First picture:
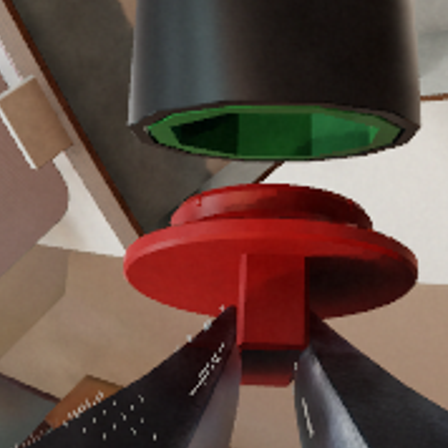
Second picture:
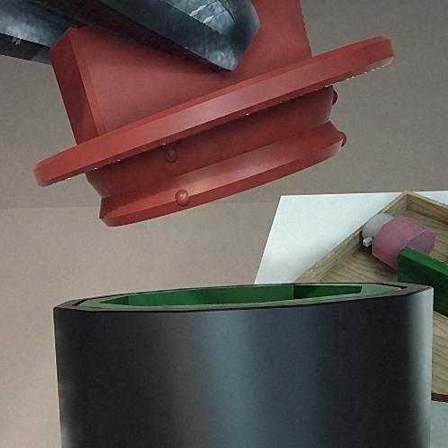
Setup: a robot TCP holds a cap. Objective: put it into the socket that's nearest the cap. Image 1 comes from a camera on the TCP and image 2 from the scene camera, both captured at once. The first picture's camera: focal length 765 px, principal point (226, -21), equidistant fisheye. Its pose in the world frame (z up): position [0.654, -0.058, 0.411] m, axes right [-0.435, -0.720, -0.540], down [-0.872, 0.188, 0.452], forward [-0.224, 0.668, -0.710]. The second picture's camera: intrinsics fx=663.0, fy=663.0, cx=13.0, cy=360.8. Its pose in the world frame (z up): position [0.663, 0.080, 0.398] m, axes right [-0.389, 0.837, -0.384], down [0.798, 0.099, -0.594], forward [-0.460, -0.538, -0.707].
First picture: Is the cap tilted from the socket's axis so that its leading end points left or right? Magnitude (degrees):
Right, 1°
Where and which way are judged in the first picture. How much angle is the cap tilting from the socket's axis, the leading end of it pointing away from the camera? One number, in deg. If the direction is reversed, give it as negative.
16
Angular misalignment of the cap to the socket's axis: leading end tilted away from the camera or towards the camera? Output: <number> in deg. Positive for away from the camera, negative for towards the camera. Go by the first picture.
16
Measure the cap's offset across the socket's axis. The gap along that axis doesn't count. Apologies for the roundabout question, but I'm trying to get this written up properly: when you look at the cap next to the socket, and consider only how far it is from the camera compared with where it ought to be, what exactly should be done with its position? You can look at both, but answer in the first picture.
Move it farther from the camera
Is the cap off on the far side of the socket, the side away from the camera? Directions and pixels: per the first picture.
No
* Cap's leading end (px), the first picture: (272, 222)
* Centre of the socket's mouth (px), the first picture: (274, 137)
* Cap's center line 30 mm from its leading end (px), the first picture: (267, 365)
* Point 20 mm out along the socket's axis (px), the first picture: (273, 231)
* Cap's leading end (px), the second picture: (216, 189)
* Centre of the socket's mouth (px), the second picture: (227, 294)
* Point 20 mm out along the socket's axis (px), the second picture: (225, 178)
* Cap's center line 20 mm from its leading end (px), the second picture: (185, 71)
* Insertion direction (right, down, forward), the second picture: [0.07, 0.99, 0.14]
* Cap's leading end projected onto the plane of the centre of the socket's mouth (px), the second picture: (219, 295)
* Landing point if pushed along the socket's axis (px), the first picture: (273, 135)
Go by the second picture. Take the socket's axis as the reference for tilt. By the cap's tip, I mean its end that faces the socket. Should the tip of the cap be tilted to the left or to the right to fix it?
The tip should be tilted to the left.
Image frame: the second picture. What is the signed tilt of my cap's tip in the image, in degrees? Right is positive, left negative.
13°
